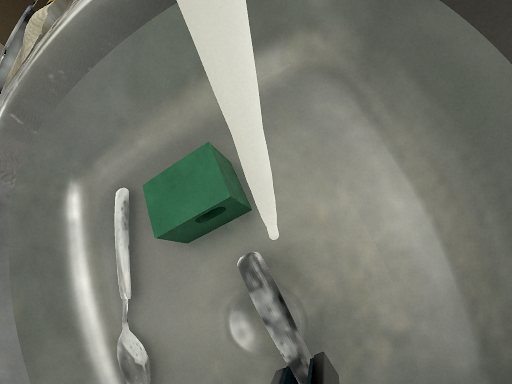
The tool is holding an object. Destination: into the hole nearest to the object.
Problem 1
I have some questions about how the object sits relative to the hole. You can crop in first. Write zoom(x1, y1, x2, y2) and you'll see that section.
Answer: zoom(140, 170, 330, 360)
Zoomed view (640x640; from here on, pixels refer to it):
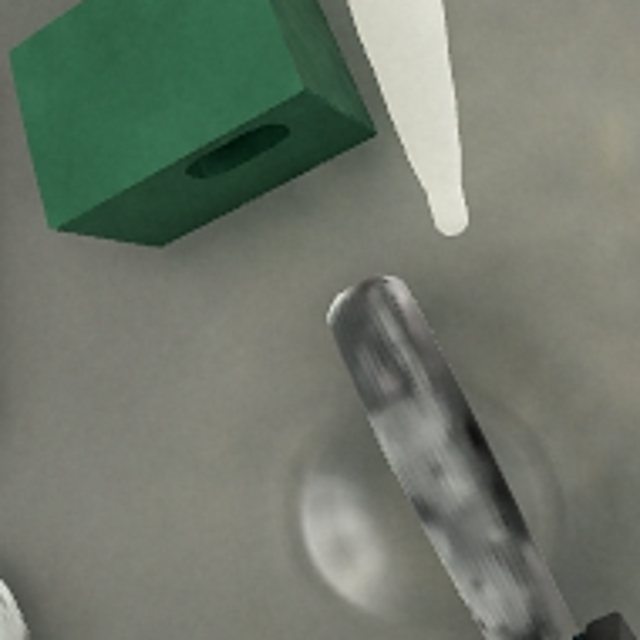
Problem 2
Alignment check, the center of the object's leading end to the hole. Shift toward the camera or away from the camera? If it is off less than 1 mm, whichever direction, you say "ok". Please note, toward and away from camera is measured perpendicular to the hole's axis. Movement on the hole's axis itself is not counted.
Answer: Toward
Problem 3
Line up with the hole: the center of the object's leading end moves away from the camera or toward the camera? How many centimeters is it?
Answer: Toward, 0.3 cm
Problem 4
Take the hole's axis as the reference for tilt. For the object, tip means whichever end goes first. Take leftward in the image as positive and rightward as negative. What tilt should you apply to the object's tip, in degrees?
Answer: -2°
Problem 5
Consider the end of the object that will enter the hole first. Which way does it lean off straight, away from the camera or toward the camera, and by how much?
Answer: Away from the camera, 7°
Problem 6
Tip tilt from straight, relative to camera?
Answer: 7° away from the camera.
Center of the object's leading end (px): (358, 286)
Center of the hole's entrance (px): (237, 152)
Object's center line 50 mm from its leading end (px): (485, 544)
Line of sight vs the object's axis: 74°
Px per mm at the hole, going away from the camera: 2.0
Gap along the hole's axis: 3.1 cm
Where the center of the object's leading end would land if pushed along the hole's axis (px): (297, 136)
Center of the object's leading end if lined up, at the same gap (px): (296, 307)
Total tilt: 7°
